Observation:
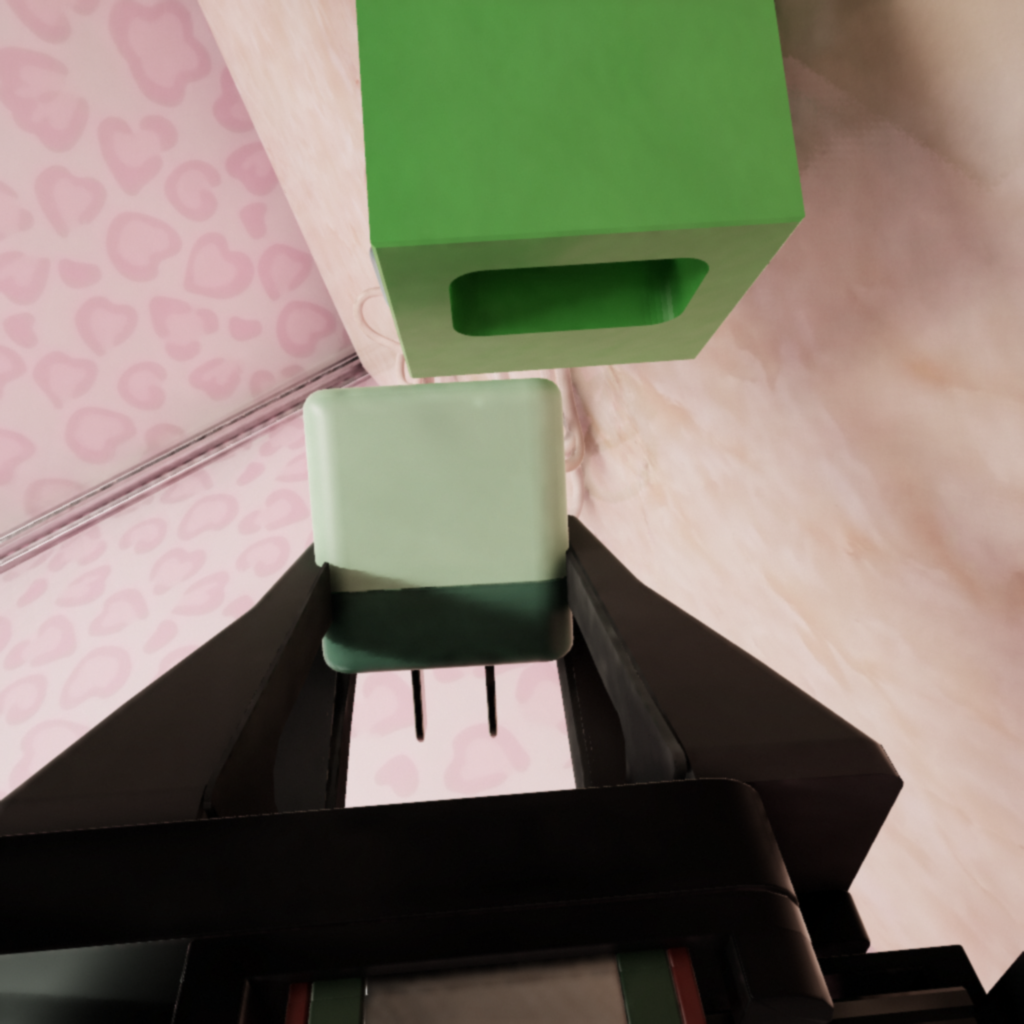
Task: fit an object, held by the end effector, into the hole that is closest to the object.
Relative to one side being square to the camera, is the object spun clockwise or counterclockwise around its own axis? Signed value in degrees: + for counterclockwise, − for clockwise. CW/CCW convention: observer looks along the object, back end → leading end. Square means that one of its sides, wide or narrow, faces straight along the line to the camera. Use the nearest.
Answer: 3.9
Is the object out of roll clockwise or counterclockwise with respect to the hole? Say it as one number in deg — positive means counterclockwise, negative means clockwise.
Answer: 1.6
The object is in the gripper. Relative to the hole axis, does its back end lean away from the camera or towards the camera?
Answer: Away
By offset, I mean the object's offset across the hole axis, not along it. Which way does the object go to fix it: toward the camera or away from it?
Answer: Away from the camera, 1 mm.
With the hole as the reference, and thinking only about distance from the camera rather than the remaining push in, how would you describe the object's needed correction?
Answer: Further from the camera
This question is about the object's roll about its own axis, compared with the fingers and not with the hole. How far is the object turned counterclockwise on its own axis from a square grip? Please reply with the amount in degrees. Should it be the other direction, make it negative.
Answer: 2.1
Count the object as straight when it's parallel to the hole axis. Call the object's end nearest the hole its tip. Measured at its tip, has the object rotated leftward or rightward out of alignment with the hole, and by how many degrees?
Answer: Rightward, 1.8°
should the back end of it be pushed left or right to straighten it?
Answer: right
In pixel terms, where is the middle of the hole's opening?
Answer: (573, 300)
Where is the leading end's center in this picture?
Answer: (435, 386)
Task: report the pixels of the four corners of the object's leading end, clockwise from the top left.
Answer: (298, 389), (560, 375), (548, 383), (331, 394)
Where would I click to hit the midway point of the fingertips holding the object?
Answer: (450, 552)
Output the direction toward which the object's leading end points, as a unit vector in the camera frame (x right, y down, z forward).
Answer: [-0.05, -0.99, -0.12]
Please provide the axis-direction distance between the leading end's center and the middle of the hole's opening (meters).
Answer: 0.013
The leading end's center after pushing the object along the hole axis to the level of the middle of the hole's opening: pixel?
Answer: (430, 311)
